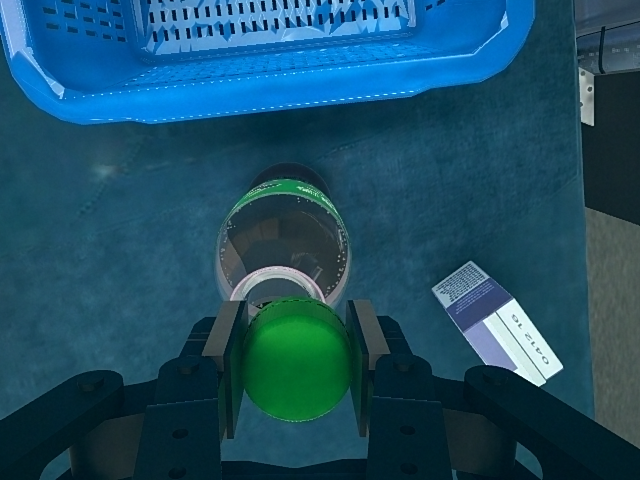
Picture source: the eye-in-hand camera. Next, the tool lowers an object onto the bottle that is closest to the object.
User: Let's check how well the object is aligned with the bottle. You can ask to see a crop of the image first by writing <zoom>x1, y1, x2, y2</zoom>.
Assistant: <zoom>190, 270, 390, 470</zoom>
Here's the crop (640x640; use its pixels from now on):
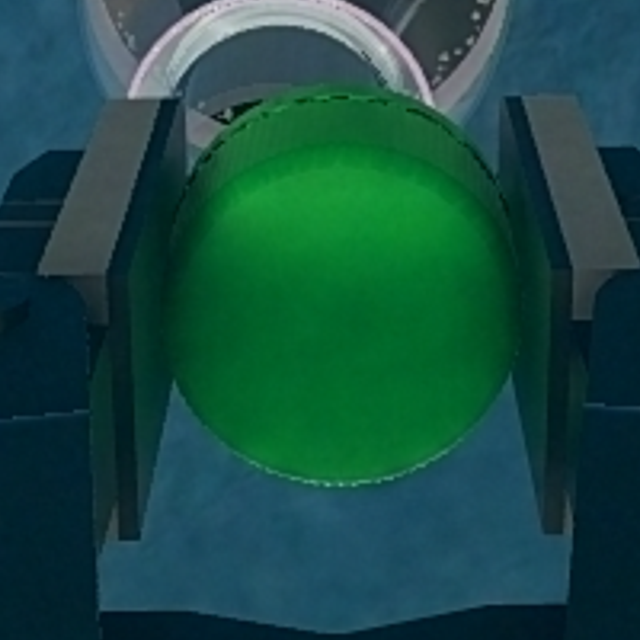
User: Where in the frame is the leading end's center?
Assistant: [341, 245]
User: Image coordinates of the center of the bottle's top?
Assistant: [273, 206]
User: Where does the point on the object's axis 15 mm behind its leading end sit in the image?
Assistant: [342, 316]
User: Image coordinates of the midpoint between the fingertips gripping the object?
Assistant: [343, 222]
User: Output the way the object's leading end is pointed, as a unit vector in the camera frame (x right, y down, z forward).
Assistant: [-0.05, -0.19, 0.98]
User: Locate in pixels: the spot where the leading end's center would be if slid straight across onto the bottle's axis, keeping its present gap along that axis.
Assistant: [269, 246]
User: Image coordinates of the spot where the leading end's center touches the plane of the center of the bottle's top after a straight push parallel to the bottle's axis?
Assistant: [342, 205]
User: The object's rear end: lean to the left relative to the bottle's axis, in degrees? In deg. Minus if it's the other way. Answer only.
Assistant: -0.2
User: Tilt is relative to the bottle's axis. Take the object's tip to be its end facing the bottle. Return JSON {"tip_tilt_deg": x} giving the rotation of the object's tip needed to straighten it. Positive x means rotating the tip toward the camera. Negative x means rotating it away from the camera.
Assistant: {"tip_tilt_deg": 3.4}
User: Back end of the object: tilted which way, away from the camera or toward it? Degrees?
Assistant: Toward the camera, 3.4°
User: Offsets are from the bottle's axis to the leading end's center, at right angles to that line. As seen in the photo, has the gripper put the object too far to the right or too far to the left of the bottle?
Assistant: It has put it too far to the right.
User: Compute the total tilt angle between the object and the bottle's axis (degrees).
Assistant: 3.4 degrees
